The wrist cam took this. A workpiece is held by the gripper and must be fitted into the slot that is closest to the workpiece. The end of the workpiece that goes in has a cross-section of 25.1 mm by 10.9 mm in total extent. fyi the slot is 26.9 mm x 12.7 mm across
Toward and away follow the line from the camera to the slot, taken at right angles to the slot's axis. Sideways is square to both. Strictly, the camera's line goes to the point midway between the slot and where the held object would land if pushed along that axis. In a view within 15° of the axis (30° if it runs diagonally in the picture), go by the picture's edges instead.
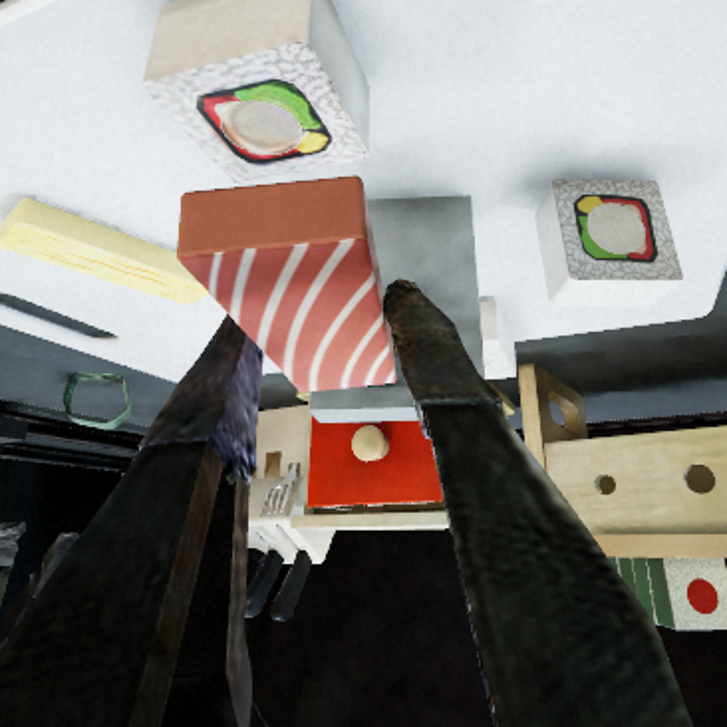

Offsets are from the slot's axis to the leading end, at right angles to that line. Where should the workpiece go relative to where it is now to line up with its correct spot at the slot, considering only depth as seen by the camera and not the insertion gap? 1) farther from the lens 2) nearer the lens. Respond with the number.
1
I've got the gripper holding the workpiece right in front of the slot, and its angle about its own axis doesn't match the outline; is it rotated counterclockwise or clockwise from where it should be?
It's rotated 5° counterclockwise from where it should be.
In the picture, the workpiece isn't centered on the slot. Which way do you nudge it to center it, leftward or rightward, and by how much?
Rightward, 10 mm
